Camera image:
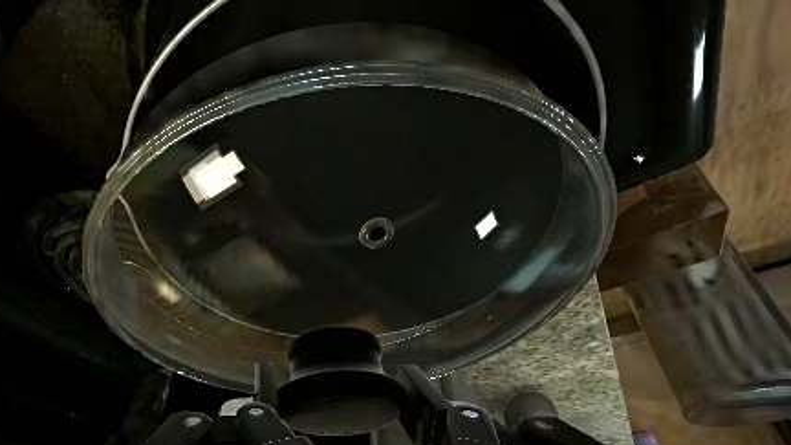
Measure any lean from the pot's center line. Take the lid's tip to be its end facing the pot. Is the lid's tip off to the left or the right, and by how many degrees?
The left, 3°
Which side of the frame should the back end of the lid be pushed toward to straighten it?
Left
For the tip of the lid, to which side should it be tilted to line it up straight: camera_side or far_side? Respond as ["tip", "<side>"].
["tip", "far_side"]
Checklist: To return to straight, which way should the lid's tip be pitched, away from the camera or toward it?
The tip should be pitched 2° away from the camera.
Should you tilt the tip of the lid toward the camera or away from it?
away
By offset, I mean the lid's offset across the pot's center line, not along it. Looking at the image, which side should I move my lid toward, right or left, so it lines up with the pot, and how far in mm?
Right, 8 mm
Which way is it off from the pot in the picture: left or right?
Left
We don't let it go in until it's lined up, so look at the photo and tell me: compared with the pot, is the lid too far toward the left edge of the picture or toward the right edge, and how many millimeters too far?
Toward the left edge, 8 mm
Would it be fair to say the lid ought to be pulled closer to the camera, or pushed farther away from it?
pulled
